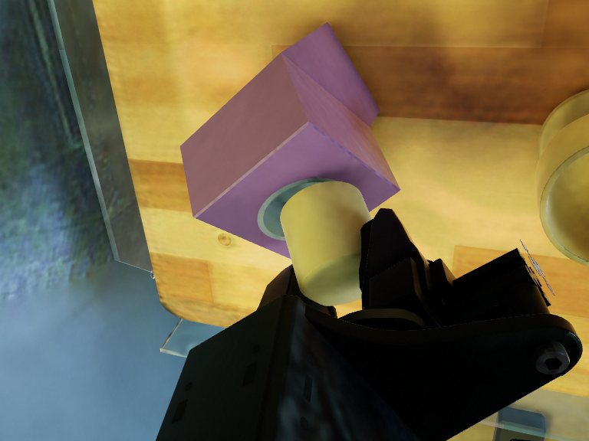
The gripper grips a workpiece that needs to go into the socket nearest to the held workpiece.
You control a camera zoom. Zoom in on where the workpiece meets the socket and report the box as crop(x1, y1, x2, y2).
crop(160, 110, 370, 320)
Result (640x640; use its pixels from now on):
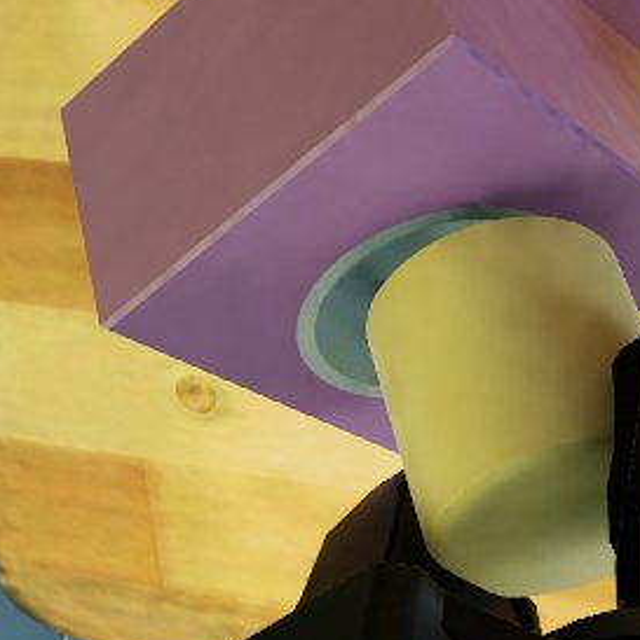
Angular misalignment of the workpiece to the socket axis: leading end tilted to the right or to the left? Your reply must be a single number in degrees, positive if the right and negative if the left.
1
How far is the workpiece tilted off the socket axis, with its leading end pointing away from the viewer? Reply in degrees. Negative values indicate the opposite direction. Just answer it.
1
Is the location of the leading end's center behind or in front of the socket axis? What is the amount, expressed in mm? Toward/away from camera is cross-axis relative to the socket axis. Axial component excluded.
In front, 4.1 mm
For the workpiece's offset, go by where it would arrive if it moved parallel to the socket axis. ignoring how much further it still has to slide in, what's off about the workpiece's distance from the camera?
it's too close
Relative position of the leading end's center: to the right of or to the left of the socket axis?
Right
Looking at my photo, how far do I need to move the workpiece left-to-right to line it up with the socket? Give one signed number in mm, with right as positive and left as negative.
-5.5 mm
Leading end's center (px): (493, 305)
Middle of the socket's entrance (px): (441, 308)
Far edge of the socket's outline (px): (467, 375)
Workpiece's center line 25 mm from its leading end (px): (558, 492)
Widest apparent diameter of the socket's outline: 261 px
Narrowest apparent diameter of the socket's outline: 153 px
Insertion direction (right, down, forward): [-0.25, -0.77, 0.58]
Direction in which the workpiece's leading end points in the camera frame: [-0.23, -0.77, 0.60]
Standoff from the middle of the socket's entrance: 5.0 mm
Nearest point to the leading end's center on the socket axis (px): (453, 342)
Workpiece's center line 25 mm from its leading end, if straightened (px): (563, 494)
